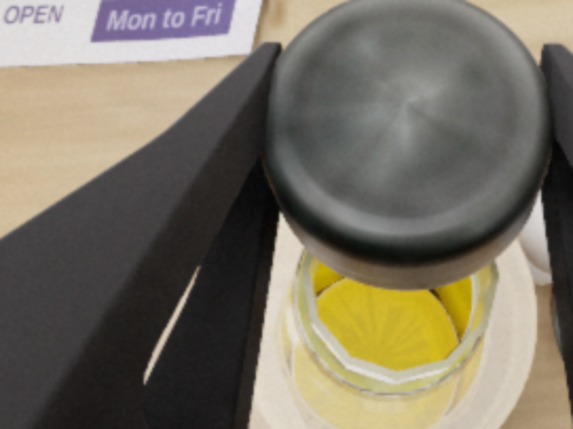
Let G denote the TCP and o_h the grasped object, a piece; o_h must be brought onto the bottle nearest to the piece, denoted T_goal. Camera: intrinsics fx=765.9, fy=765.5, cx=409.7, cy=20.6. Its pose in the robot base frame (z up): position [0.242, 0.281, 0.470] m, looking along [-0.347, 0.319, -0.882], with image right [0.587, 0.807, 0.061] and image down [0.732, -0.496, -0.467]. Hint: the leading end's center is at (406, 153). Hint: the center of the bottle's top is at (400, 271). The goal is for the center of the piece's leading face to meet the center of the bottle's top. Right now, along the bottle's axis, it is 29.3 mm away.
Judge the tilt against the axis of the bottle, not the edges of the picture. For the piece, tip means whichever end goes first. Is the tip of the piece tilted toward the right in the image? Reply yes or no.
yes
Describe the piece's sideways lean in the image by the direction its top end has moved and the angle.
Left, 4°
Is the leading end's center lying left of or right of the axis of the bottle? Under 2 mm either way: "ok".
ok
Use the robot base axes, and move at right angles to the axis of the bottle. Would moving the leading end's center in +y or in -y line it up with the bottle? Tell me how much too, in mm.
-y, 7 mm
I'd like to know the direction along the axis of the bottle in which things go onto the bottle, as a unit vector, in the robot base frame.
[0.00, 0.00, -1.00]
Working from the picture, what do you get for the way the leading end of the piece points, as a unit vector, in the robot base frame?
[0.09, 0.02, -1.00]
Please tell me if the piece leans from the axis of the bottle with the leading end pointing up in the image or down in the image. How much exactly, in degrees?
Down, 4°
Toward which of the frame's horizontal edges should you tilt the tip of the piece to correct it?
Toward the top edge
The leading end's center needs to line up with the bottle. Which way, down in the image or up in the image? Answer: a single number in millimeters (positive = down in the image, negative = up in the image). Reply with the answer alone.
+13
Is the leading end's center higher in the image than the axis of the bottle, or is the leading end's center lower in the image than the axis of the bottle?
Higher
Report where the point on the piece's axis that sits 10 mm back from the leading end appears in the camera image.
(406, 127)
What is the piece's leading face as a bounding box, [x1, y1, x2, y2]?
[272, 37, 541, 292]
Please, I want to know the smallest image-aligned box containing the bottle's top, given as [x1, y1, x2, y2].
[303, 176, 498, 378]
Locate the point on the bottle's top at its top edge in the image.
(401, 174)
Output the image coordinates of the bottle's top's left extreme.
(301, 270)
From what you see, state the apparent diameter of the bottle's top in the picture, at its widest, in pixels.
203 px
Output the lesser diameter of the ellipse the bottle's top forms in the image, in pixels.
194 px
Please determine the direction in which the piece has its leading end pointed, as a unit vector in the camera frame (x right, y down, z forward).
[0.01, 0.52, 0.85]
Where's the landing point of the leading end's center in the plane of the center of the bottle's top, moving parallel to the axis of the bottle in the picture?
(398, 201)
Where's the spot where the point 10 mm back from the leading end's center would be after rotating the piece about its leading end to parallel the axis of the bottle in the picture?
(410, 131)
